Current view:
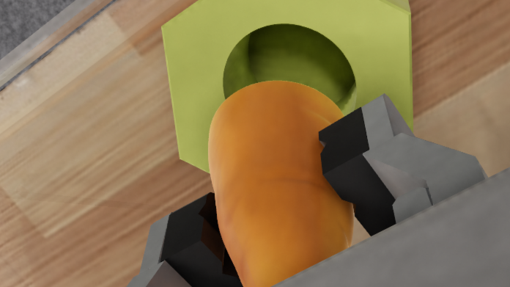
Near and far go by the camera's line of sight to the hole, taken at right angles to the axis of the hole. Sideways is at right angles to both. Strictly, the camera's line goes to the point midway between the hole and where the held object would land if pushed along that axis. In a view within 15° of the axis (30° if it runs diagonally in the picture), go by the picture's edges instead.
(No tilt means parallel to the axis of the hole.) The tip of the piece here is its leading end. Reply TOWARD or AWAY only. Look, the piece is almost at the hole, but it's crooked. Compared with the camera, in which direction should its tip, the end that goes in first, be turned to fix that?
AWAY
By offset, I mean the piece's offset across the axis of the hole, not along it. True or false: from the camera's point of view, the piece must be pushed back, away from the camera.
False
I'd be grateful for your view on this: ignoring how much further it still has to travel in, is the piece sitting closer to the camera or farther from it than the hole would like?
farther
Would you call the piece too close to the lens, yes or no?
No
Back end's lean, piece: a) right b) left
a
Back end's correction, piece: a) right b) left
b
